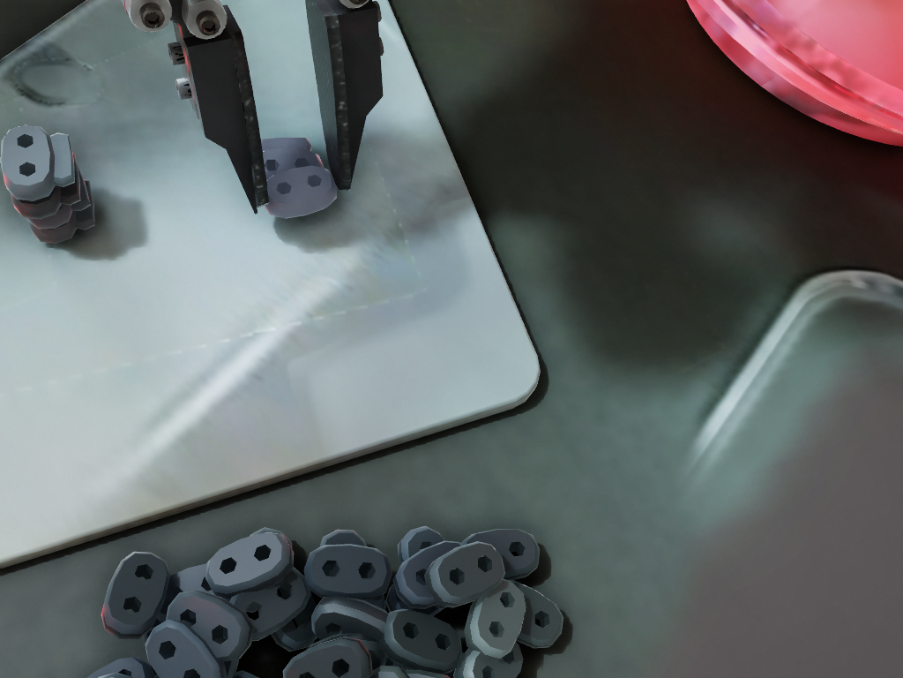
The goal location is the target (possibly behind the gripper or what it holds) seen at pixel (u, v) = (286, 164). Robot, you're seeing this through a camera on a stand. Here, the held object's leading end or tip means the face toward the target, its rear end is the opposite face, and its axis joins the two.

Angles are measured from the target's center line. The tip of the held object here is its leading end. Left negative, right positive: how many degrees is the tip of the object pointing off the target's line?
2°

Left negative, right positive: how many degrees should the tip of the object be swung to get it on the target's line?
-2°

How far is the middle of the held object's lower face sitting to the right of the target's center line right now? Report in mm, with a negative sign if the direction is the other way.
4

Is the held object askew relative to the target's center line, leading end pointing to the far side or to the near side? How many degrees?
near side, 4 degrees

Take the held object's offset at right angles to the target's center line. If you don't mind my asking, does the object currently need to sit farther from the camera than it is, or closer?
farther

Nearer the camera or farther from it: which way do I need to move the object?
Farther from it.
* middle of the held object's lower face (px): (299, 199)
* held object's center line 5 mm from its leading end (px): (299, 189)
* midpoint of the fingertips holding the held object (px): (300, 200)
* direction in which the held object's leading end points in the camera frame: [-0.11, 0.47, 0.87]
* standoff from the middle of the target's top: 3 mm
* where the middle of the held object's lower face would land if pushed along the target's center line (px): (299, 204)
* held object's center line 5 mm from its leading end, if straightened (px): (299, 190)
